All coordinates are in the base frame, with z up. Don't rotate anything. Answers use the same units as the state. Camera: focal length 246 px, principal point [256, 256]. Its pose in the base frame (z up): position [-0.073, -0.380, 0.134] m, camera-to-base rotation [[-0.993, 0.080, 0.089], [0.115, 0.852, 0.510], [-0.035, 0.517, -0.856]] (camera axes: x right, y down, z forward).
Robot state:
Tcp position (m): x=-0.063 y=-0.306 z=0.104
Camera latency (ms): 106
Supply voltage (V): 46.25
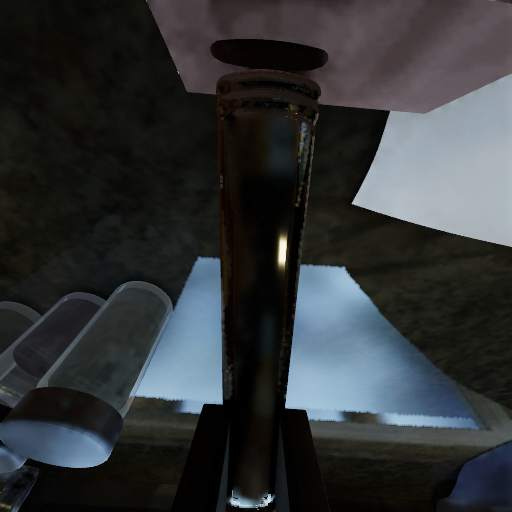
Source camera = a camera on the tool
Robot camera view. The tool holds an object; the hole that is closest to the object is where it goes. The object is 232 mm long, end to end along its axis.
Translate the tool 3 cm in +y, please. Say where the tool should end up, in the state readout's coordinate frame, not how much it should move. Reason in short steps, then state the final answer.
Now at x=-0.063 y=-0.306 z=0.104
Move by x=0.000 y=0.030 z=0.000
x: -0.063 + 0.000 = -0.063
y: -0.306 + 0.030 = -0.276
z: 0.104 + 0.000 = 0.104
So: x=-0.063 y=-0.276 z=0.104

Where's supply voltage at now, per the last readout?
46.25 V
